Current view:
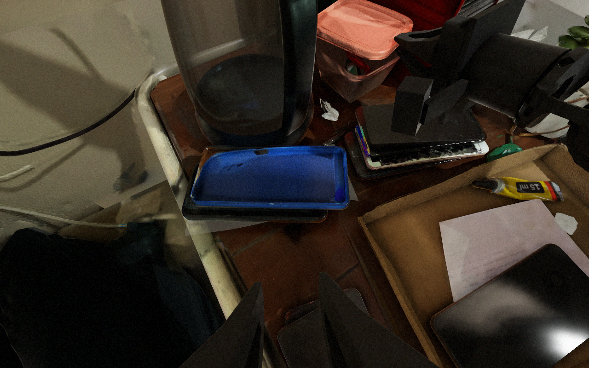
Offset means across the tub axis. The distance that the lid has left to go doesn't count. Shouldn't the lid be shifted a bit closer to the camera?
No

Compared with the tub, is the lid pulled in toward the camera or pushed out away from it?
Pulled in

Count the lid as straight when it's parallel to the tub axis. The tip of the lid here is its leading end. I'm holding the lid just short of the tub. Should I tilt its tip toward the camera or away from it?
Away from the camera.

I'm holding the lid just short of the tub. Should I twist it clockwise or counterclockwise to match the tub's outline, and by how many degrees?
Clockwise, 15 degrees.
